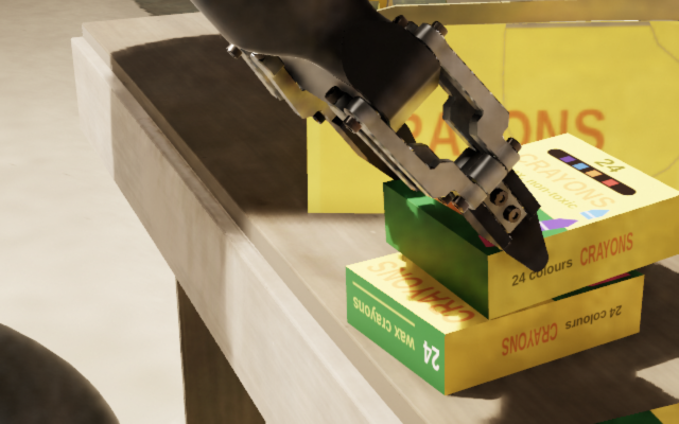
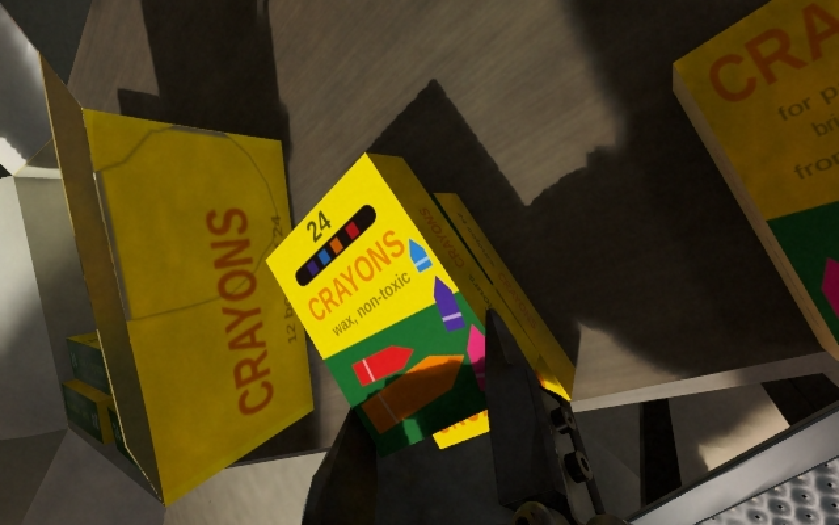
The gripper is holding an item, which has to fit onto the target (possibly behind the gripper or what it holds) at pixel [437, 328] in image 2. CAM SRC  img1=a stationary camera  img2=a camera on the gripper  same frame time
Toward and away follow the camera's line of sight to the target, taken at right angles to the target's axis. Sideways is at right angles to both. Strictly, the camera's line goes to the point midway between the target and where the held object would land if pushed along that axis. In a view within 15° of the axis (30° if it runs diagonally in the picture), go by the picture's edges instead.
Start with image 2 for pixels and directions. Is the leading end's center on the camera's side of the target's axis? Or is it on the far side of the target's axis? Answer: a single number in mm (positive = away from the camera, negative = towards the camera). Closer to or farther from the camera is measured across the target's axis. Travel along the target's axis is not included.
2.4
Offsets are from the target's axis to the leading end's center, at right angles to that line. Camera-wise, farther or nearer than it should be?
Farther
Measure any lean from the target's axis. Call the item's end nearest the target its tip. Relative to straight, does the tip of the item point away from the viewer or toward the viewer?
away
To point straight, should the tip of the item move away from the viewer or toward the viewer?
toward
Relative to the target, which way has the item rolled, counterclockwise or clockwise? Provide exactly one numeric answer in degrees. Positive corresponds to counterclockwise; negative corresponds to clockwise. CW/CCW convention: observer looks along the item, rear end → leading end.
1
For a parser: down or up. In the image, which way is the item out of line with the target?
up
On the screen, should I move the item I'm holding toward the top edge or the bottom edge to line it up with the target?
bottom
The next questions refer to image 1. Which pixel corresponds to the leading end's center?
(531, 247)
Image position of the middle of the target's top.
(493, 270)
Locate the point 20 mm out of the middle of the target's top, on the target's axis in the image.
(495, 223)
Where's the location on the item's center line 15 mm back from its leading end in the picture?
(534, 214)
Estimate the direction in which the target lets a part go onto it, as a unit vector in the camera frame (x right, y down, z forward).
[0.01, 0.93, 0.38]
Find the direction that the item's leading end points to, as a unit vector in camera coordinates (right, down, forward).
[0.00, 0.89, 0.46]
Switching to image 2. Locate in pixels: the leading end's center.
(407, 294)
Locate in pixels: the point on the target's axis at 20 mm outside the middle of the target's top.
(412, 343)
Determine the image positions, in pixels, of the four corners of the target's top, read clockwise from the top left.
(341, 276), (433, 191), (572, 401), (439, 449)
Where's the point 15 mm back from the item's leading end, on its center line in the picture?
(389, 302)
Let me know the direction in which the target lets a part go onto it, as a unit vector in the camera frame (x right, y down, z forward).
[0.53, -0.14, 0.84]
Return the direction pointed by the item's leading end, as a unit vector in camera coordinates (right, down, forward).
[0.45, -0.13, 0.89]
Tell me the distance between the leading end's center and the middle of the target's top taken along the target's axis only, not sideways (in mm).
5.2
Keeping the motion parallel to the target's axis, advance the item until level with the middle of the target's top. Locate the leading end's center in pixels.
(414, 291)
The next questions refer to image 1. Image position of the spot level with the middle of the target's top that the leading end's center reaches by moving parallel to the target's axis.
(530, 259)
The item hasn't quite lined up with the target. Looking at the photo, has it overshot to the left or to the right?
It has overshot to the right.
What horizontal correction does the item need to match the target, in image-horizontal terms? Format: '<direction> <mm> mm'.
left 14.5 mm
